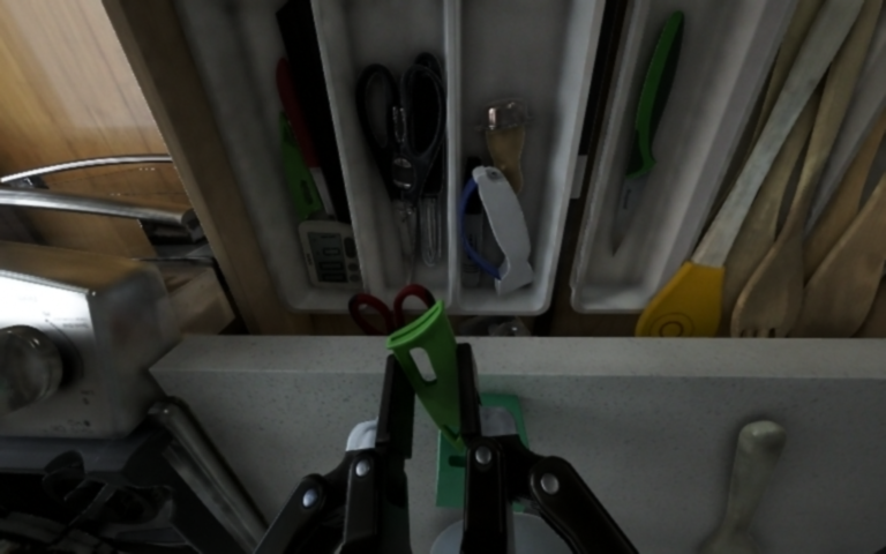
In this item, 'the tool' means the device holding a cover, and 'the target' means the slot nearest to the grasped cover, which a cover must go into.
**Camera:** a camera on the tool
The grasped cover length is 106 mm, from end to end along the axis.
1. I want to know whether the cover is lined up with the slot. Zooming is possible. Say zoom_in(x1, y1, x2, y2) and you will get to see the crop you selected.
zoom_in(400, 380, 520, 500)
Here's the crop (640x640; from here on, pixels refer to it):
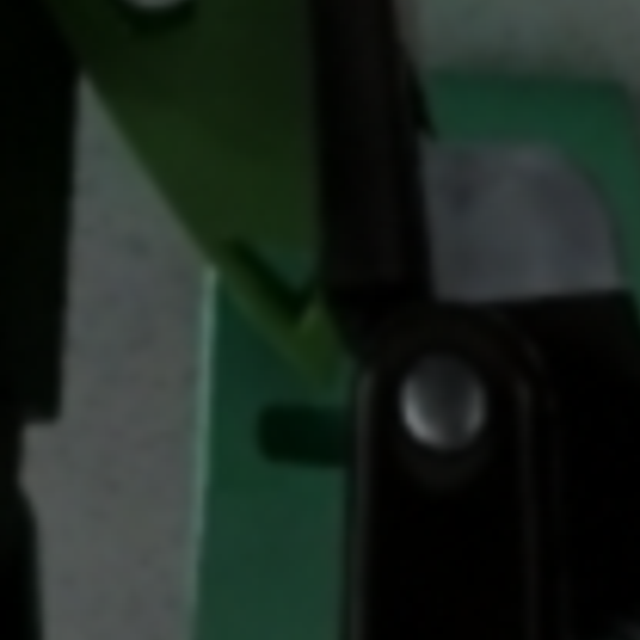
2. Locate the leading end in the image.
(325, 372)
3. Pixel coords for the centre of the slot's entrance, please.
(327, 436)
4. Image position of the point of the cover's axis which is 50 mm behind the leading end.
(240, 88)
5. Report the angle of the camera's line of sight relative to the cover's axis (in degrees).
27.7°
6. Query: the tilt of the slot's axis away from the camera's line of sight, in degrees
29.0°
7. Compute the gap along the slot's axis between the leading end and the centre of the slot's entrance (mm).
7.6 mm
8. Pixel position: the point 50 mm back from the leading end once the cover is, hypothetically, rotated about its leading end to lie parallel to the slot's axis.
(370, 55)
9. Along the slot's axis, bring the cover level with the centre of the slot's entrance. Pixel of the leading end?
(319, 412)
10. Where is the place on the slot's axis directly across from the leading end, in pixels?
(333, 396)
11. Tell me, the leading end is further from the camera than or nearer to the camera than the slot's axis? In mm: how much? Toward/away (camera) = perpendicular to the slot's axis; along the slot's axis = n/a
Further, 2.4 mm
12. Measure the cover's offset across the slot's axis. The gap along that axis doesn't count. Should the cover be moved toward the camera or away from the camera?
toward the camera
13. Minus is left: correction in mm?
1.2 mm
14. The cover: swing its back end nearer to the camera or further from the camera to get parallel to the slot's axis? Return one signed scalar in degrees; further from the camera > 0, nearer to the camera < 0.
6.1
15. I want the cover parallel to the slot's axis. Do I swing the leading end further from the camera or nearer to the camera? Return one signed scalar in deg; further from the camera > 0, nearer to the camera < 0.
-6.1
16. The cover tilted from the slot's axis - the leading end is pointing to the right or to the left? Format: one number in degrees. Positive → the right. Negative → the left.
12.8
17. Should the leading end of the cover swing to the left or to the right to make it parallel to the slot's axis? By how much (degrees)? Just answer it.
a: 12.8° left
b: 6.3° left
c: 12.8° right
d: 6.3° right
a
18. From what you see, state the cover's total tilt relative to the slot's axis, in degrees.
14.1°
